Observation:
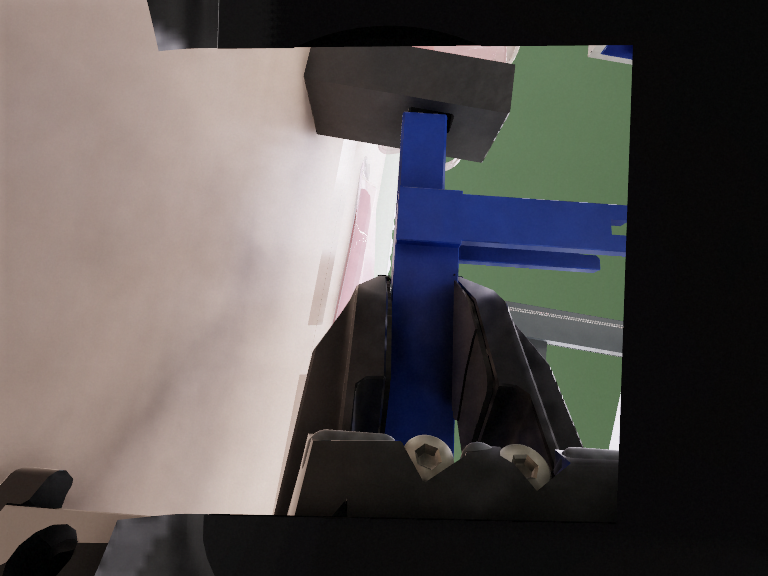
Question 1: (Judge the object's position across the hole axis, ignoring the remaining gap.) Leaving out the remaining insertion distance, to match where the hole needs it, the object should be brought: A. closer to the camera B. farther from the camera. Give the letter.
B

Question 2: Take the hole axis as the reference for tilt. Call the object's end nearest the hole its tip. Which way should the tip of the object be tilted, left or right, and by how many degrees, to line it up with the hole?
Right, 6 degrees

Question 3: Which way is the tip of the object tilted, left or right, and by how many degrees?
Left, 6 degrees

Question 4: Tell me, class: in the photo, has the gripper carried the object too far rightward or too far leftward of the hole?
It has carried it too far leftward.

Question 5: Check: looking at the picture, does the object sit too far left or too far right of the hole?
Too far left

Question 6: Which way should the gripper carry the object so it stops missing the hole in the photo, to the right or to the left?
It should carry it to the right.
